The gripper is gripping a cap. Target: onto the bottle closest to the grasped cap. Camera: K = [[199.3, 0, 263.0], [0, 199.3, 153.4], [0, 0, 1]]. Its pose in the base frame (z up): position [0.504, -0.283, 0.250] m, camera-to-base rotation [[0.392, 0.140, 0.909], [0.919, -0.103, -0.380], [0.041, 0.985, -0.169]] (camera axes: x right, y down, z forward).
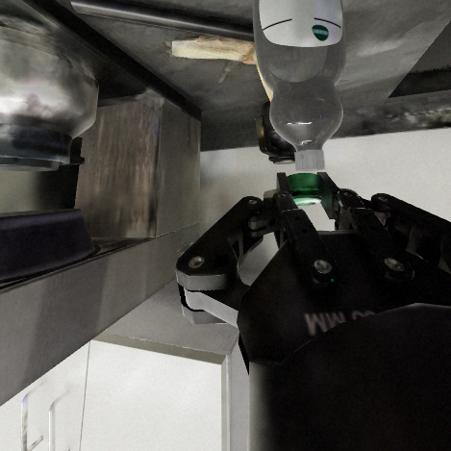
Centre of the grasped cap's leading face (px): (300, 179)
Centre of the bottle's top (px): (310, 170)
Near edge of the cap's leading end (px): (299, 172)
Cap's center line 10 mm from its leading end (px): (302, 190)
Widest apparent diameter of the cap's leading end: 36 px
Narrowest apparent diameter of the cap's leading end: 12 px
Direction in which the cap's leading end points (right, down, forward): [-0.03, -0.89, 0.45]
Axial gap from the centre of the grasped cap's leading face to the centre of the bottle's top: 0.69 cm
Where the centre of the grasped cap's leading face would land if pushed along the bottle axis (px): (300, 170)
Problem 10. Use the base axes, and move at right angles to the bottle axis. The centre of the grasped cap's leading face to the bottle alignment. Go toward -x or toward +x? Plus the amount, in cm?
Can't tell exactly from this view: probably between 0.50 cm -x and 1.40 cm +x. A closer look or another angle would help.
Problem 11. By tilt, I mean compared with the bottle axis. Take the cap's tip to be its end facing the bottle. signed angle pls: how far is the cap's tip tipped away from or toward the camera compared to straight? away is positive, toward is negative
+17.0°
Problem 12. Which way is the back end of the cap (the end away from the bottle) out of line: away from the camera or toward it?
Toward it
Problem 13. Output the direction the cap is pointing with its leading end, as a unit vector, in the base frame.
[0.28, -0.11, -0.95]
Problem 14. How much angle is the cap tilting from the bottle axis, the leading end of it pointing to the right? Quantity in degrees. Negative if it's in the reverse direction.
-3.0
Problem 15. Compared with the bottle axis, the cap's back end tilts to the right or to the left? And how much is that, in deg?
3.0° right
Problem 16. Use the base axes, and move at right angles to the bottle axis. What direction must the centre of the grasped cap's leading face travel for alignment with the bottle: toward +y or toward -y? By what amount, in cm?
0.88 cm +y
